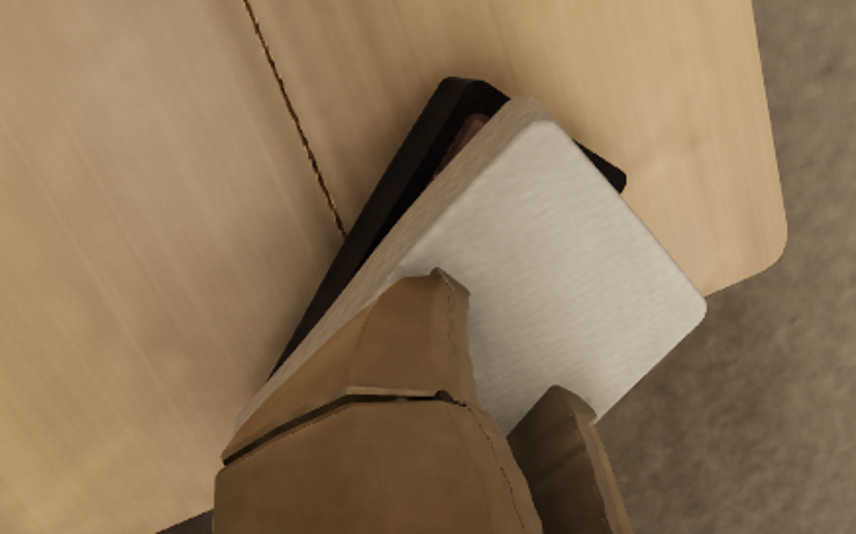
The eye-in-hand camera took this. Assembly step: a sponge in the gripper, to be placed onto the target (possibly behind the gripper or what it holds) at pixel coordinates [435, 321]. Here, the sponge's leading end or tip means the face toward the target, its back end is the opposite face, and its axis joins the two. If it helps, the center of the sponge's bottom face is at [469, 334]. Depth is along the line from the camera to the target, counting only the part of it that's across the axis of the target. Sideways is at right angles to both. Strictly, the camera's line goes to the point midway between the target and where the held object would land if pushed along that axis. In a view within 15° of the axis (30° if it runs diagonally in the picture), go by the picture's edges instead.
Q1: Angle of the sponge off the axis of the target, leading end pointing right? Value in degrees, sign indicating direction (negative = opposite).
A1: 6

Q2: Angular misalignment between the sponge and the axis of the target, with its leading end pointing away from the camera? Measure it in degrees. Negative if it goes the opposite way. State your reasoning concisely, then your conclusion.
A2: If it were straight, the sponge would be seen about 29° from end-on
It's seen about 38° from end-on
Its back end leans 38 - 29 = 9° away from the camera, so its leading end points toward the camera
Answer: -9

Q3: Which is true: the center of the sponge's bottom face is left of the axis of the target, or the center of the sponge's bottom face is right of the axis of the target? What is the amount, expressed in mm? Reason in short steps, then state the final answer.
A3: Leading end at [469, 334], target at [435, 321]
Gap along the axis ≈ 13.0 mm
Pushed straight on, it lands at [459, 314]
Its miss has a component of 25.2 px right
Scale that way ≈ 3.49 px/mm
Offset = 25.2 / 3.49 = 7.2 mm
Answer: 7.2 mm right

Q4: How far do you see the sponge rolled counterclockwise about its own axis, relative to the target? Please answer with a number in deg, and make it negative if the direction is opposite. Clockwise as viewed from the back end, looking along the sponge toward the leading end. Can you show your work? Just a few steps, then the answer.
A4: Across its leading end, its midline runs from [342, 472] to [620, 170]
Matched to the target, that would run from [360, 478] to [602, 157]
So it's rolled about 6° clockwise
Answer: -6
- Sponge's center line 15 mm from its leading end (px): [478, 371]
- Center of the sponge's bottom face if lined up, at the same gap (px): [443, 342]
